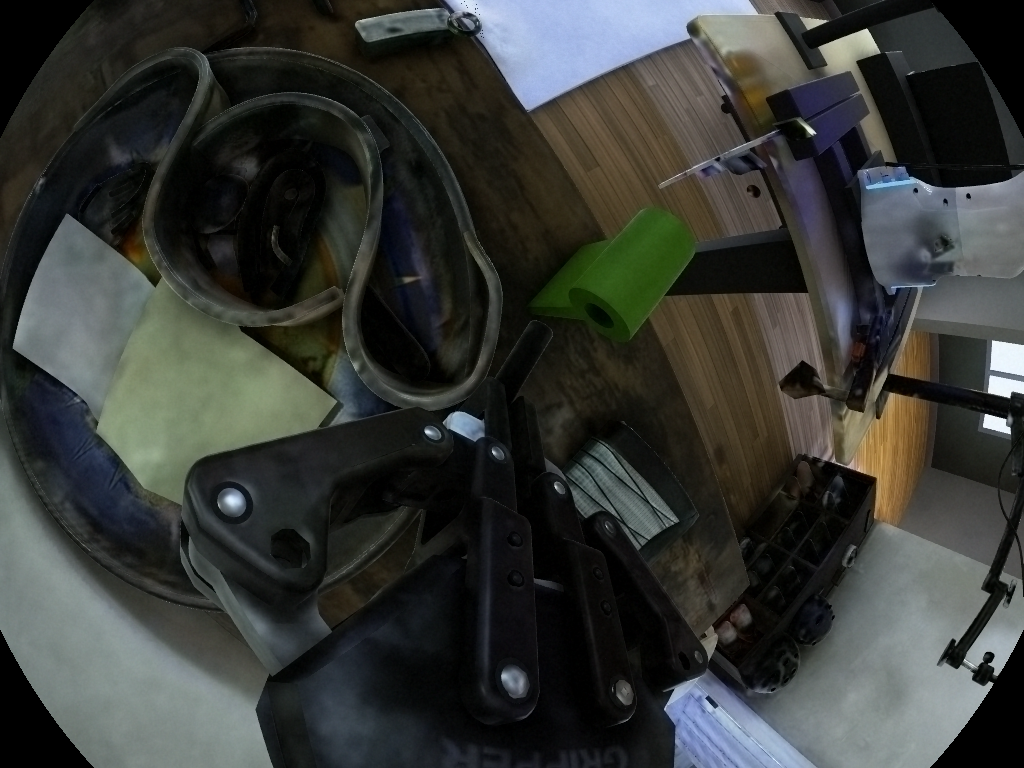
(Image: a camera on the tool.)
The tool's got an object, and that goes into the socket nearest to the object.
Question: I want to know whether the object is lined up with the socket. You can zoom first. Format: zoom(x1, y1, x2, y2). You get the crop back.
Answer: zoom(450, 200, 680, 430)
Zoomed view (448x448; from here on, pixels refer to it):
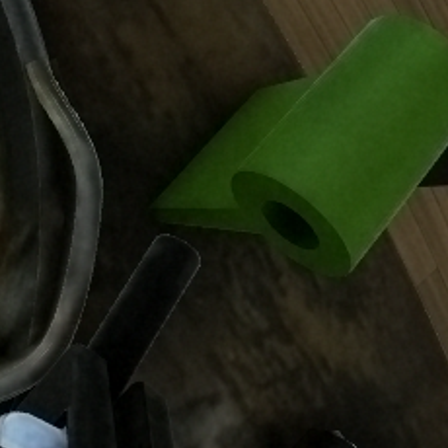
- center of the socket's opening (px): (289, 225)
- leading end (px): (181, 244)
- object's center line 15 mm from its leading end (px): (141, 310)
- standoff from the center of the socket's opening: 19.5 mm
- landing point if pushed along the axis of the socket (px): (243, 174)
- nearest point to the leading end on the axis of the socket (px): (231, 295)
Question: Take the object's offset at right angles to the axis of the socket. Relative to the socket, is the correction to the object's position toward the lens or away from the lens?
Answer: Away from the lens
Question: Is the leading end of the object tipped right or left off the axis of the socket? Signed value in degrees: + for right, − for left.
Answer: -9
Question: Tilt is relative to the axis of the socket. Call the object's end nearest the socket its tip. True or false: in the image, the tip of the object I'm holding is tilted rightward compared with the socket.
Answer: False
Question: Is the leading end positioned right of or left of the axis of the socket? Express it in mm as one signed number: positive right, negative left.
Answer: -13.7
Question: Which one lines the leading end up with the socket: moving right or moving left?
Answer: right
